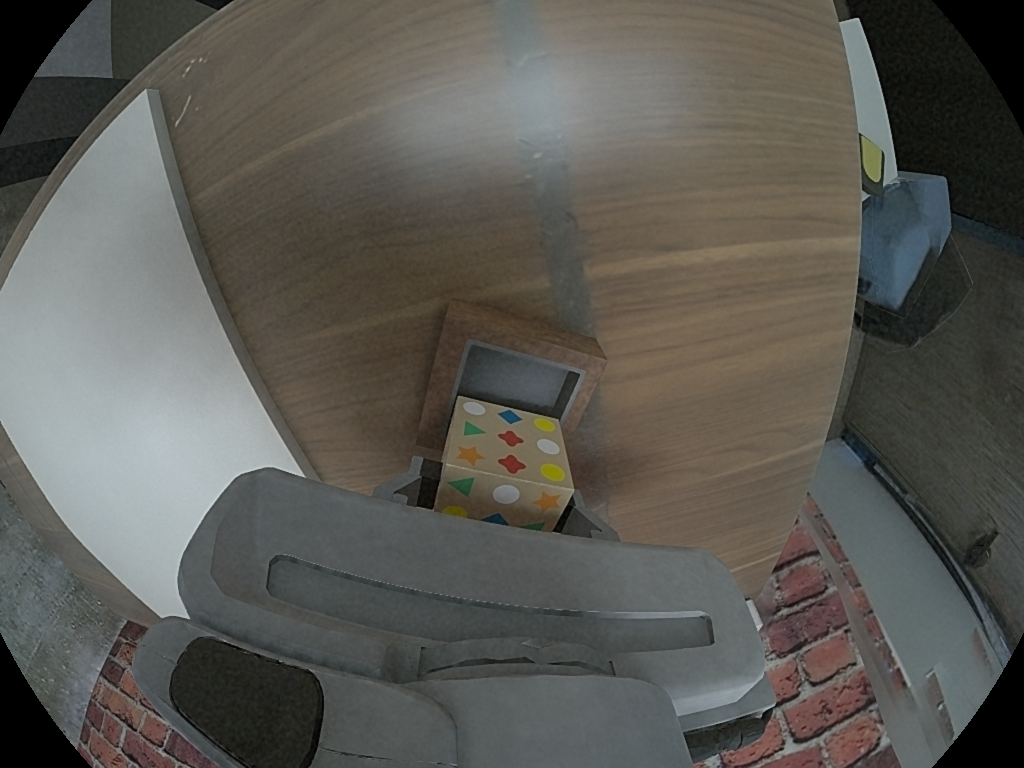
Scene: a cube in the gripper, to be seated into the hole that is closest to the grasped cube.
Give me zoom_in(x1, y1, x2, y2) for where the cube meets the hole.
zoom_in(350, 240, 680, 570)
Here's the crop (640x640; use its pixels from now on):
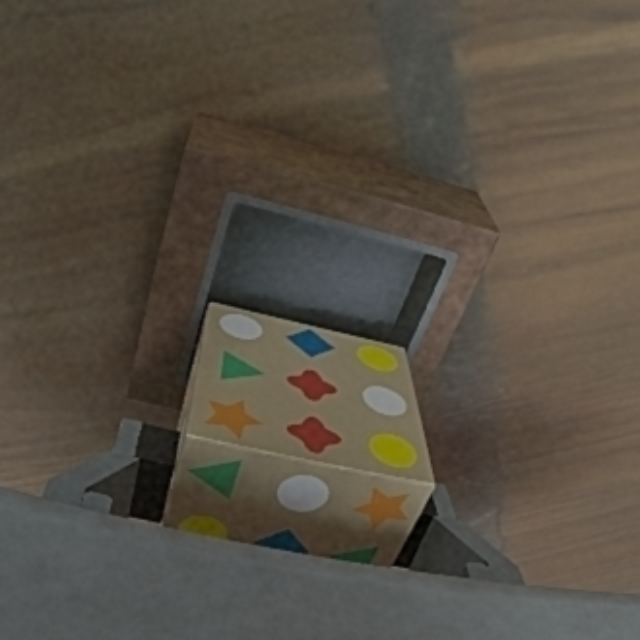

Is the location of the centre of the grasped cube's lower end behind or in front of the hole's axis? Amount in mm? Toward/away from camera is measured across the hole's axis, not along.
Behind, 25.2 mm

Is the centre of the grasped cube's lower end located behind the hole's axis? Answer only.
Yes

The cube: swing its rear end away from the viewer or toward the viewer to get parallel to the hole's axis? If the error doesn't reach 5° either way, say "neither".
neither

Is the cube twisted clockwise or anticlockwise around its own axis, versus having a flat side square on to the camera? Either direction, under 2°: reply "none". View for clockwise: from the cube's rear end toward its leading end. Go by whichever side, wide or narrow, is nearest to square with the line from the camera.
Clockwise

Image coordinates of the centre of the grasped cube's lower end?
(282, 402)

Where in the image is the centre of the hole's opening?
(310, 322)

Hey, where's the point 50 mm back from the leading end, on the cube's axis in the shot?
(281, 534)

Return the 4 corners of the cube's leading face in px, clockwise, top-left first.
(209, 299), (405, 346), (344, 487), (171, 451)

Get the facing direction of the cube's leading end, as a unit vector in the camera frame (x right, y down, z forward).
[-0.03, -0.47, 0.88]

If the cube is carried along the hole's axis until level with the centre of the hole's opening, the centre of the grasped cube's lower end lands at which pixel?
(282, 398)

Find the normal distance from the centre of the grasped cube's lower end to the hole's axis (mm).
26.5 mm
